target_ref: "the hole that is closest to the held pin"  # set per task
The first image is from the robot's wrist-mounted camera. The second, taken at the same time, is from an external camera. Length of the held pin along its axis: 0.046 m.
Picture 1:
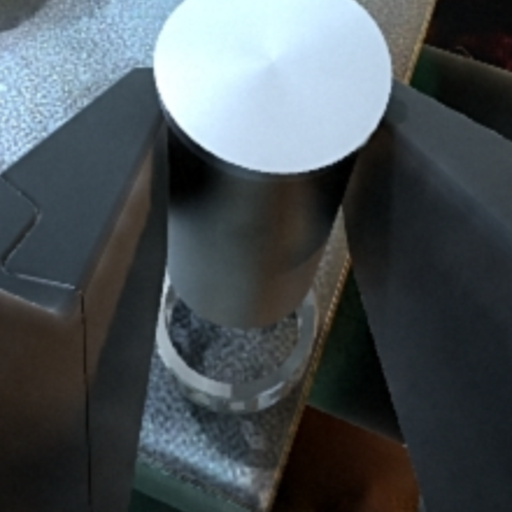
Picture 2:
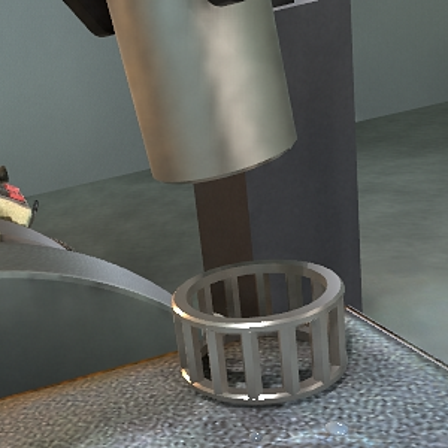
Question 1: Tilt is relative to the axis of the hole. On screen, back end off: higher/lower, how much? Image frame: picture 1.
Higher, 5°

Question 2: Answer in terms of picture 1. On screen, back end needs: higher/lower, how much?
Lower, 5°

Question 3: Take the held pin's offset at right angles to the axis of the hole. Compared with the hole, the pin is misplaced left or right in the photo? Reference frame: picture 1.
Right

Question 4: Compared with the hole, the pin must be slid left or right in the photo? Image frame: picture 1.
Left

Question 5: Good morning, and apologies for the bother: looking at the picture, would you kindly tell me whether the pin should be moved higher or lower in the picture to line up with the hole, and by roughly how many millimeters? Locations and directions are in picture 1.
Lower, by 2.3 mm

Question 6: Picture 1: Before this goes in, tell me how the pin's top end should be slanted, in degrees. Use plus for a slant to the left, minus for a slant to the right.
+4°
